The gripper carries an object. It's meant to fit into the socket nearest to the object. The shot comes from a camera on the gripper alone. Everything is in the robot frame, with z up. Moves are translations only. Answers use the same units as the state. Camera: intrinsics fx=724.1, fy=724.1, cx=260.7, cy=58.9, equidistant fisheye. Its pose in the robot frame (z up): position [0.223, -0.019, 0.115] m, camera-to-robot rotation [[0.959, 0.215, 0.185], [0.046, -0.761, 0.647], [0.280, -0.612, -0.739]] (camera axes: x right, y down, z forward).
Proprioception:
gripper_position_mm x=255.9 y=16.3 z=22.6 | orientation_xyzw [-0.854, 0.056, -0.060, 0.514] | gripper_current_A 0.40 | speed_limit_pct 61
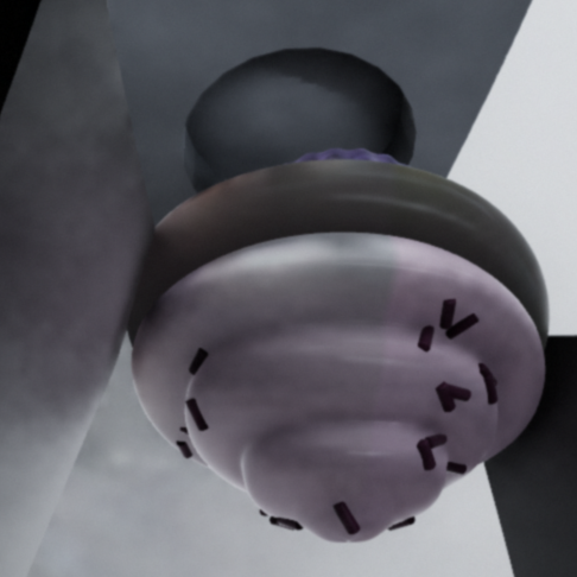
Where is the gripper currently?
x=255.9 y=16.3 z=22.6
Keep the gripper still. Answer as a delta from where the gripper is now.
x=0.0 y=0.0 z=0.0
